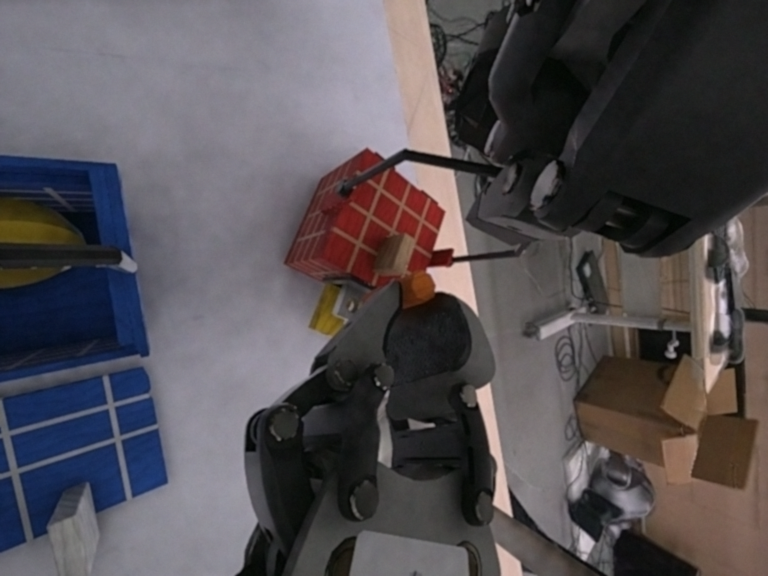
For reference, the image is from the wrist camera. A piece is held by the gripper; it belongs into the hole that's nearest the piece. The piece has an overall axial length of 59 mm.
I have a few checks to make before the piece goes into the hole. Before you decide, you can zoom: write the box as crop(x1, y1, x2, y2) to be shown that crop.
crop(310, 260, 410, 360)
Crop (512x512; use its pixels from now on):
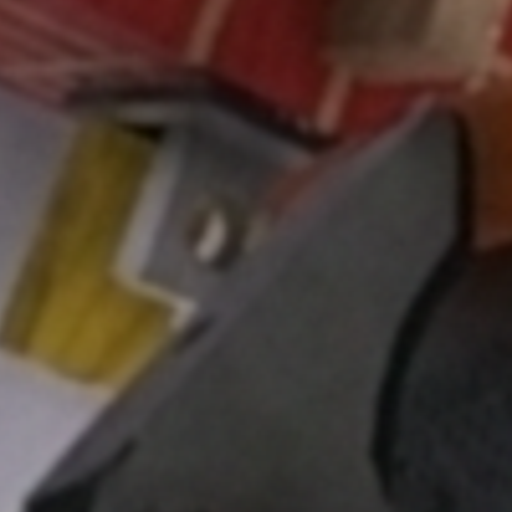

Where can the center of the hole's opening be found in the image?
[220, 234]

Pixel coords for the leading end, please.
[257, 247]

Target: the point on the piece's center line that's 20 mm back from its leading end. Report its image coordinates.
[347, 214]

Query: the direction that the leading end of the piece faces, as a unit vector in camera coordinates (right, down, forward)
[-0.52, 0.22, 0.83]

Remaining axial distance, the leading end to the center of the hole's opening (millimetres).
11.2 mm

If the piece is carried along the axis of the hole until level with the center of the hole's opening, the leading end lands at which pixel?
[208, 241]

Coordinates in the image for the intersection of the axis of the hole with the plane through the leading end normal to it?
[269, 239]

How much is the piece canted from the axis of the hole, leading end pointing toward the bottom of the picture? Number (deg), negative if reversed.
+12

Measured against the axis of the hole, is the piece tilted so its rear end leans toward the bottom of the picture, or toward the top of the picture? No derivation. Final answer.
Up

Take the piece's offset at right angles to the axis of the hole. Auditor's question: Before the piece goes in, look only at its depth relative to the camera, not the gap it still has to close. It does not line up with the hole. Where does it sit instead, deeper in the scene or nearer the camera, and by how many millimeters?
Nearer the camera, 1.4 mm

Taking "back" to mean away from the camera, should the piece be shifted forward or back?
back

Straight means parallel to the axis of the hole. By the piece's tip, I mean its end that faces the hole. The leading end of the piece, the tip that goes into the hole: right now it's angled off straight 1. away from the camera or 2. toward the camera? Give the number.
1

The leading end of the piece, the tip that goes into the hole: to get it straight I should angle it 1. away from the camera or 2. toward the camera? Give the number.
2
